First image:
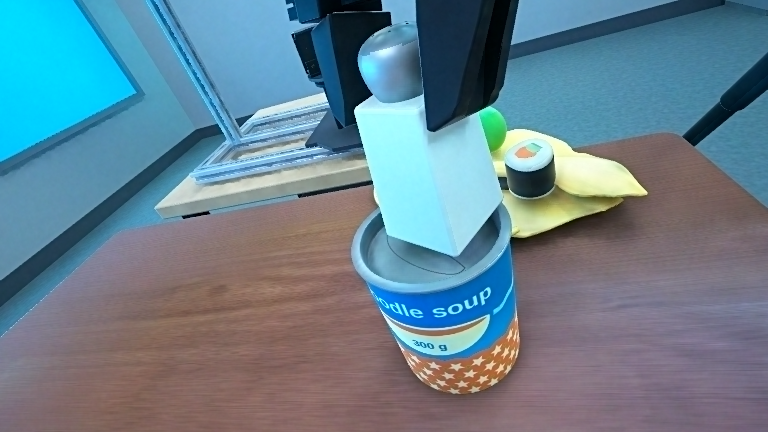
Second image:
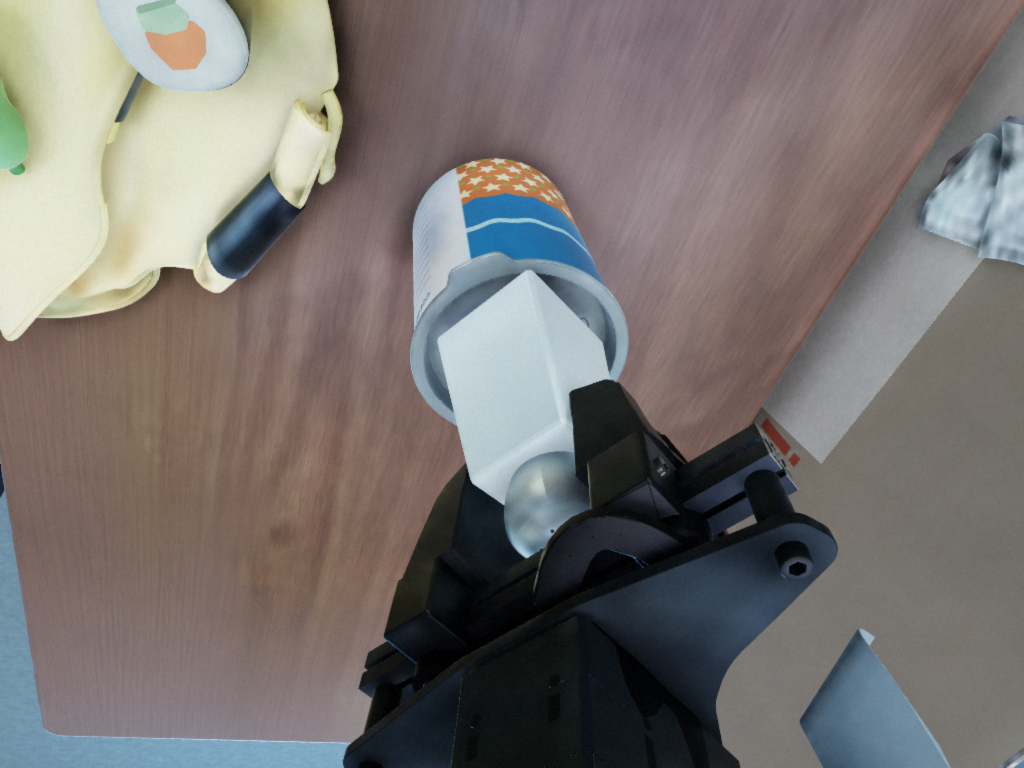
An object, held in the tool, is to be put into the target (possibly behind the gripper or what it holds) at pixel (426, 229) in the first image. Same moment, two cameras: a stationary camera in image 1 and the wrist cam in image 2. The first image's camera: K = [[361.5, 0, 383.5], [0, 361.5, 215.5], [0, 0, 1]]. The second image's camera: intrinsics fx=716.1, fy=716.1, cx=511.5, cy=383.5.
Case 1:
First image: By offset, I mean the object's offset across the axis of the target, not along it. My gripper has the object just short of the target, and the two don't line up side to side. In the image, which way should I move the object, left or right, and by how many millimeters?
Left, 8.3 mm
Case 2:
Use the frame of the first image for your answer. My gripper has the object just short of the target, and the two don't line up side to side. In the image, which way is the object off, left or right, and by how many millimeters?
Right, 8.3 mm
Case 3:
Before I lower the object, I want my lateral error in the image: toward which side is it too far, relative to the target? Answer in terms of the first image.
The right.
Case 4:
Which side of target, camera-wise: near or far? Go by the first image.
Far.
